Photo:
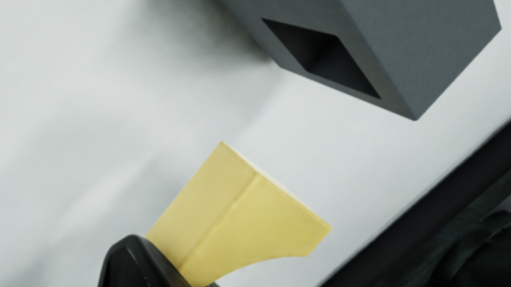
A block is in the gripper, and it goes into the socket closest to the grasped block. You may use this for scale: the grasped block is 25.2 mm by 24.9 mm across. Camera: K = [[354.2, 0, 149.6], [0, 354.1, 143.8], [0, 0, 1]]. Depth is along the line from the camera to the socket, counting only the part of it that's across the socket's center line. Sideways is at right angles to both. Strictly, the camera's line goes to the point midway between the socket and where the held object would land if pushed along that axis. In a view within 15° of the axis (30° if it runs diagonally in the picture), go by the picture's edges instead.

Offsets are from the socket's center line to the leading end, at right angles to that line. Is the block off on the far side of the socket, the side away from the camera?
No

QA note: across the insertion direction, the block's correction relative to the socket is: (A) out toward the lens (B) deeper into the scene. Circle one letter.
B

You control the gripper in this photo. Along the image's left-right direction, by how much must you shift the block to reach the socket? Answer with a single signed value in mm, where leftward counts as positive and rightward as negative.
+11.1 mm
